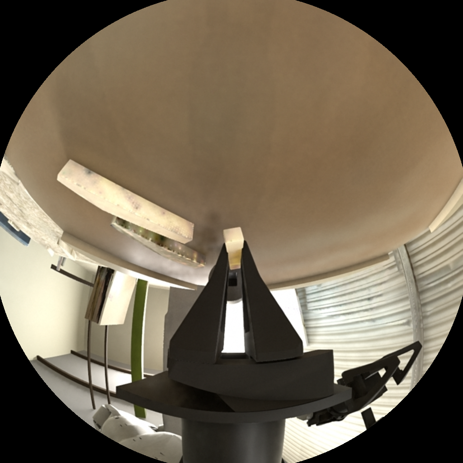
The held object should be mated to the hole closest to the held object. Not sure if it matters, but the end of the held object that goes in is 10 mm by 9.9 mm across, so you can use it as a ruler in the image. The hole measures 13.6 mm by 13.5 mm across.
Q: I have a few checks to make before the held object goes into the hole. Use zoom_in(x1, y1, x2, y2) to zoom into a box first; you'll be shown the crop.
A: zoom_in(190, 220, 290, 320)
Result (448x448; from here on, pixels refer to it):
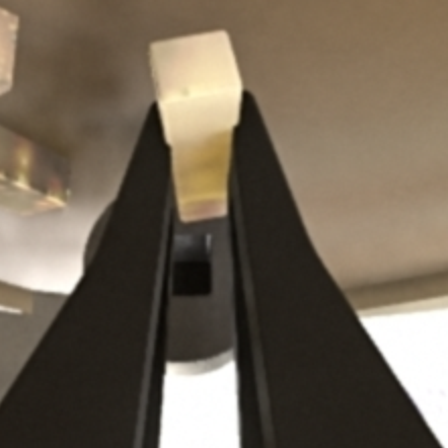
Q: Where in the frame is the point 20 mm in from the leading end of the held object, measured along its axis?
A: [199, 151]
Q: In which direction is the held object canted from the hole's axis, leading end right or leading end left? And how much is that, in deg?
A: 0.5° right
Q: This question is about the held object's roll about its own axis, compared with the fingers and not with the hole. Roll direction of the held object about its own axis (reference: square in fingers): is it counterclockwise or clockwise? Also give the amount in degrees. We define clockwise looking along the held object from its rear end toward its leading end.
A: 11.7° counterclockwise
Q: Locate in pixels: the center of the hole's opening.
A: [180, 265]
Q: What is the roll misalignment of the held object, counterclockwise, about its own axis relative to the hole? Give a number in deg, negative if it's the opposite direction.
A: 11.6
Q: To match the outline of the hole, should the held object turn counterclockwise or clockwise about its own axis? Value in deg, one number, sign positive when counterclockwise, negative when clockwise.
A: -11.6
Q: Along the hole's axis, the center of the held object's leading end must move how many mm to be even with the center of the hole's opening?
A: Hard to tell from nearly end-on: probably 17 to 33 mm. A side view would settle it.
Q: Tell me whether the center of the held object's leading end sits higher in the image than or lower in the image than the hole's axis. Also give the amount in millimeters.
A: 8.0 mm higher
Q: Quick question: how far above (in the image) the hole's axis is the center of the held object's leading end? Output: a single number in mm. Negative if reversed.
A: 8.0
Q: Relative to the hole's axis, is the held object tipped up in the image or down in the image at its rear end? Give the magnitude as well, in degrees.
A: 3.2° up
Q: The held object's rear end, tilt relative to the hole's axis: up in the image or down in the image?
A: up
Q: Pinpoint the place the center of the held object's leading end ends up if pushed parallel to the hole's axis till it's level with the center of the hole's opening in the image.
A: [200, 228]
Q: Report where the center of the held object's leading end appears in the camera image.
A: [200, 197]
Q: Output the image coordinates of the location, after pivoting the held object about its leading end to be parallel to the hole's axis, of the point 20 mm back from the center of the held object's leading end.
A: [200, 157]
